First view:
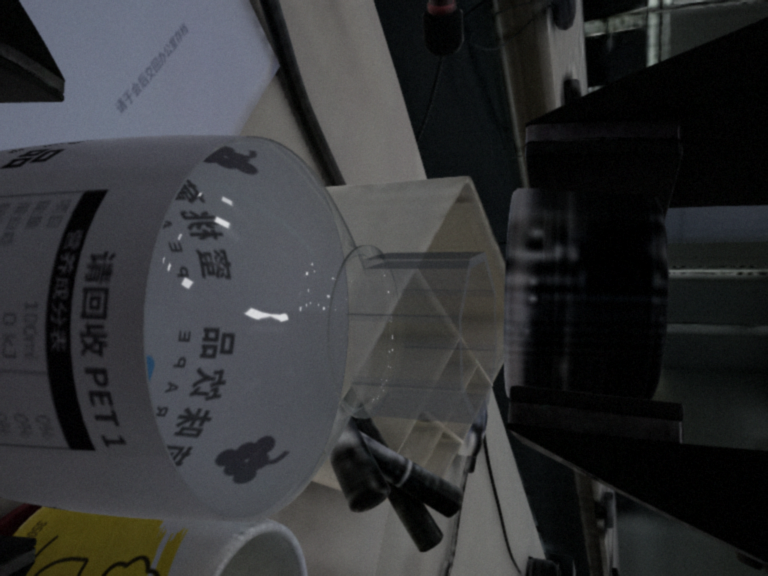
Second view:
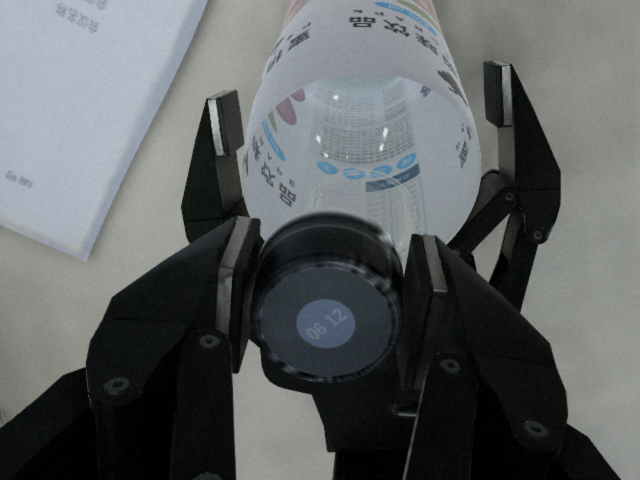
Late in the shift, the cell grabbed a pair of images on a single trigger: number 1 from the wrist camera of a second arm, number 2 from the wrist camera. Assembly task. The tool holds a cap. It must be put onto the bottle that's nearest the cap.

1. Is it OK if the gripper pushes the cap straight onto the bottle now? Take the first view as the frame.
Not yet. Swing the cap's tail end 6 degrees to the near side, pivoting on its leading end. Shift the cap 6 mm toward the bottom of the picture and 2 mm to the near side. Then guide it straight on.
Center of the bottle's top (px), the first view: (480, 335)
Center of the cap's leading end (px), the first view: (512, 294)
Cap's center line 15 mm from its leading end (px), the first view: (615, 297)
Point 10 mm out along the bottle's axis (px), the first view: (547, 337)
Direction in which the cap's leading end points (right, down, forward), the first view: [-0.97, -0.03, 0.25]
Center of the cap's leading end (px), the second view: (329, 272)
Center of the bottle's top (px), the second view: (359, 264)
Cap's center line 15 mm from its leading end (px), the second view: (327, 310)
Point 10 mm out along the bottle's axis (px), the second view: (359, 291)
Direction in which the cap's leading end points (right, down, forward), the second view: [0.05, -0.46, 0.89]
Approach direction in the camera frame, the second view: [0.05, -0.56, 0.83]
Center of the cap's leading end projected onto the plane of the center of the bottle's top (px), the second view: (330, 260)
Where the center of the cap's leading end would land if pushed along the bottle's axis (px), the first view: (483, 294)
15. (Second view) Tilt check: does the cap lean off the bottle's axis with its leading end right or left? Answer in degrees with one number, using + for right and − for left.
0
